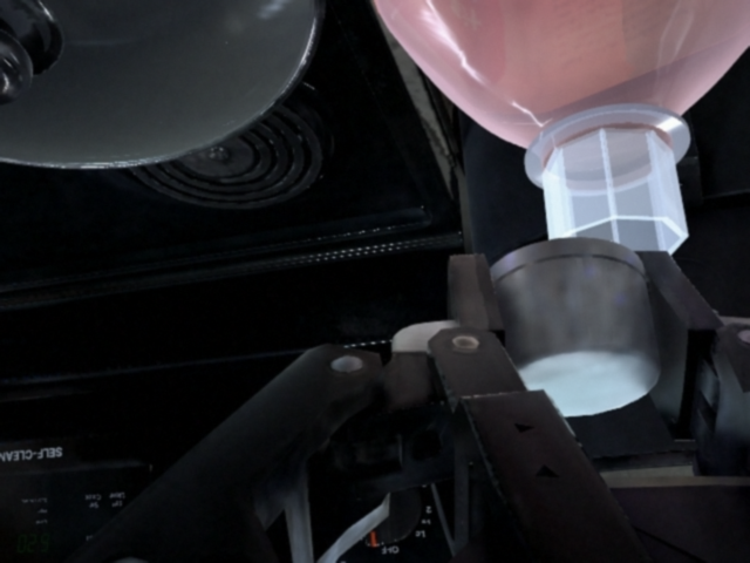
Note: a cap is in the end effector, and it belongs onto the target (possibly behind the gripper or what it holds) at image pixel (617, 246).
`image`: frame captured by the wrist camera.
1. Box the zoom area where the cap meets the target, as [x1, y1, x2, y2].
[280, 113, 730, 563]
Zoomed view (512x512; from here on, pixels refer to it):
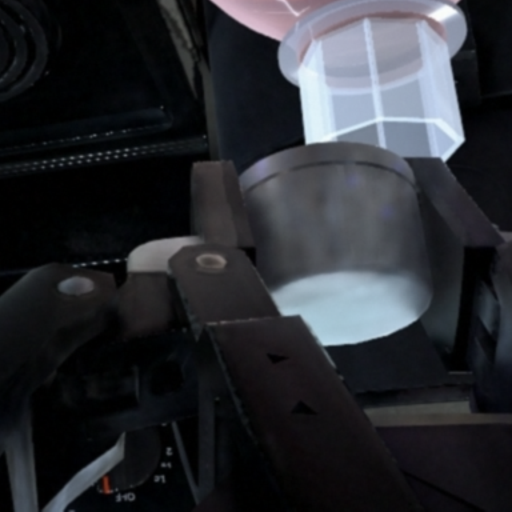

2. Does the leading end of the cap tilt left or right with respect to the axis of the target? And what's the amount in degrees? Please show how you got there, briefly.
Leading end at (319, 191)
20 mm back along its center line: (335, 292)
If it were straight, that would be at (332, 299)
The difference has a component of 4.4 px right
At about 6.18 px/mm, that's 4.4 / 6.18 = 0.7 mm
Its back end leans asin(0.7 / 20) = 2° that way, so its leading end points left
So: Left, 2°

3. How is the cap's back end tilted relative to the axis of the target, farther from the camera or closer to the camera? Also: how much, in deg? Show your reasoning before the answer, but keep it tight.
Leading end at (319, 191)
20 mm back along its center line: (335, 292)
If it were straight, that would be at (332, 299)
The difference has a component of 5.3 px closer to the camera
At about 1.88 px/mm, that's 5.3 / 1.88 = 2.8 mm
Its back end leans asin(2.8 / 20) = 8° that way, so its leading end points farther from the camera
So: Closer, 8°

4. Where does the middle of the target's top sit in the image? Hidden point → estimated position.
(383, 152)

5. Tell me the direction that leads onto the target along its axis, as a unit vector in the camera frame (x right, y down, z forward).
[-0.01, -0.91, 0.42]

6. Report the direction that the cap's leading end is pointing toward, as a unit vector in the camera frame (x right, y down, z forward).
[0.00, -0.84, 0.55]

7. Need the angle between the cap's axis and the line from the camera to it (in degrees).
58°

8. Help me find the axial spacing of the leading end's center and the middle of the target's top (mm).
6.0 mm

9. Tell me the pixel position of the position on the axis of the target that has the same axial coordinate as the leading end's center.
(388, 183)

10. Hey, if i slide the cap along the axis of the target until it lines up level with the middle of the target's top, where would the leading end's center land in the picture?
(315, 160)

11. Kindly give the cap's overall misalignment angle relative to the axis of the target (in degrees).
8°
